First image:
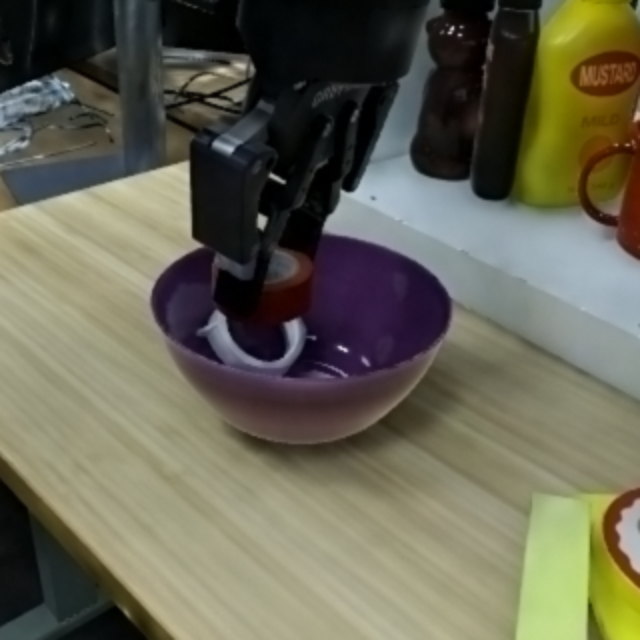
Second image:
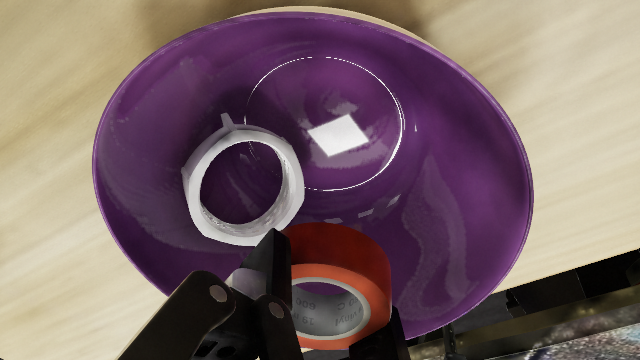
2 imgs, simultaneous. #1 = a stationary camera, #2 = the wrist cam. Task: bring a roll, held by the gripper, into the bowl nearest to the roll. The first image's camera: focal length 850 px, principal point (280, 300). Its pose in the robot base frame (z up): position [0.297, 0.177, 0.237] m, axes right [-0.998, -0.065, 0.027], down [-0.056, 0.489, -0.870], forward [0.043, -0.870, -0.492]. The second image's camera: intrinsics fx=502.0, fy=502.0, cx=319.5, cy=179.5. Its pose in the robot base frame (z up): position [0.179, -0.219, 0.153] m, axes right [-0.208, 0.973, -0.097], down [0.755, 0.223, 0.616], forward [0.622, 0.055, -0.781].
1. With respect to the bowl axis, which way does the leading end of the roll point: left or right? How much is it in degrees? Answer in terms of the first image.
right, 1°
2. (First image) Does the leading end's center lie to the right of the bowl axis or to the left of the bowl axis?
left
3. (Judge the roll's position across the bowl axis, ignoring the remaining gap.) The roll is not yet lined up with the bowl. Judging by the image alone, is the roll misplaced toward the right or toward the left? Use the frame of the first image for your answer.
Toward the left
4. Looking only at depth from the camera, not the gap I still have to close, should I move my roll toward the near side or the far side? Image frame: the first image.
Toward the far side.
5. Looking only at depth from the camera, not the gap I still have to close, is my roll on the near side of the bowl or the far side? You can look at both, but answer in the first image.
It's on the near side.
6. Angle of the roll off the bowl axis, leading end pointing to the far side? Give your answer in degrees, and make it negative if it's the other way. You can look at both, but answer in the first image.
1
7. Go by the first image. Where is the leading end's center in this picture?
(263, 299)
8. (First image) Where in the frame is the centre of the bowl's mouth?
(301, 294)
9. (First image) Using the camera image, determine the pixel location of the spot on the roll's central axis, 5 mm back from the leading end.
(263, 291)
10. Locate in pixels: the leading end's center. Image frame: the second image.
(323, 268)
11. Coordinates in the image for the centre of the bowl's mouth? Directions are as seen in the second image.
(306, 225)
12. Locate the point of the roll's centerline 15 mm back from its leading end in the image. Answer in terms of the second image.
(320, 300)
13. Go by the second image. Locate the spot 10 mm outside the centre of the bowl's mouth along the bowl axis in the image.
(302, 245)
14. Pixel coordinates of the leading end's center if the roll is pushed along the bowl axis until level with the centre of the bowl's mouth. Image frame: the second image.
(323, 265)
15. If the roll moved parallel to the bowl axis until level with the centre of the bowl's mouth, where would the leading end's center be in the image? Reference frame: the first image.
(263, 302)
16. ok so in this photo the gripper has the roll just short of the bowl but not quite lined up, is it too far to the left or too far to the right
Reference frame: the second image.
too far to the right
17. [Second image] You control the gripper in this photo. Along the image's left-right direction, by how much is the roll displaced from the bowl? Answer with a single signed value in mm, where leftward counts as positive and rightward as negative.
-9 mm
